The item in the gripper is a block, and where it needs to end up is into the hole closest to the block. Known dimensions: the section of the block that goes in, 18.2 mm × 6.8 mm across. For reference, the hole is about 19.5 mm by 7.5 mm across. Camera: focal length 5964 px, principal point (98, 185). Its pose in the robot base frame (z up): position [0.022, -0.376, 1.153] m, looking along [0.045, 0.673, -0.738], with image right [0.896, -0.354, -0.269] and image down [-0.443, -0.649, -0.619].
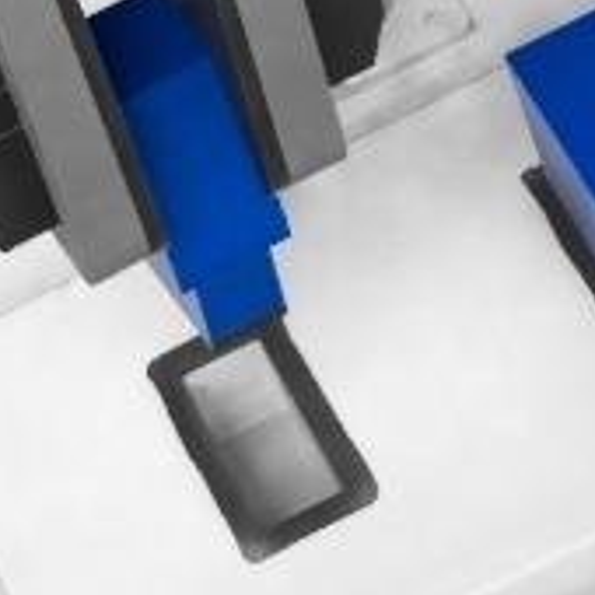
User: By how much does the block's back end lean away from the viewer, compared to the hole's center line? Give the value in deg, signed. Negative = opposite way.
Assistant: 0

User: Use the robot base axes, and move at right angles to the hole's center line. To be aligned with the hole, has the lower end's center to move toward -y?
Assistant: No

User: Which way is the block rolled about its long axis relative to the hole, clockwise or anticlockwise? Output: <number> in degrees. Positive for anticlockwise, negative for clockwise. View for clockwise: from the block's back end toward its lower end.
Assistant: 6

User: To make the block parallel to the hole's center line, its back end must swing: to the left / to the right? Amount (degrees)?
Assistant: Left, 4°

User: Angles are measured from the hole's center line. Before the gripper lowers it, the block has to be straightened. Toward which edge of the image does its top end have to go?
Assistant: Left

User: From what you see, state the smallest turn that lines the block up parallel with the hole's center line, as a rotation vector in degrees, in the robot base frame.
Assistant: [0, -4, 0]

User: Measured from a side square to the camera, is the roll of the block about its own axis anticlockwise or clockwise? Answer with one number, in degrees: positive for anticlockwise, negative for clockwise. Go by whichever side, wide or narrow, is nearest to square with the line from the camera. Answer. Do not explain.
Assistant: 16

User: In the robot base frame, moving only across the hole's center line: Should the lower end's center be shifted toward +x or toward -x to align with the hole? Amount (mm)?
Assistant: -x, 0.6 mm

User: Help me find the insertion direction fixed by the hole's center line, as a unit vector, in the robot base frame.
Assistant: [0.00, 0.00, -1.00]

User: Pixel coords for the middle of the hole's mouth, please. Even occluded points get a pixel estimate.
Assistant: (260, 429)

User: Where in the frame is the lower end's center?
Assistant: (198, 262)

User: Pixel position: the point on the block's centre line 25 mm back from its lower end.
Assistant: (135, 53)

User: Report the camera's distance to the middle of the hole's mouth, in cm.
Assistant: 49.3 cm

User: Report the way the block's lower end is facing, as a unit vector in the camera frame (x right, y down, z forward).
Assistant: [0.20, 0.65, 0.73]

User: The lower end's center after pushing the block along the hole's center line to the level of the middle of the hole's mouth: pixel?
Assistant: (270, 434)

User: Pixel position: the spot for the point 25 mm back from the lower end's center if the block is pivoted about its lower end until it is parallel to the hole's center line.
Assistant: (114, 63)
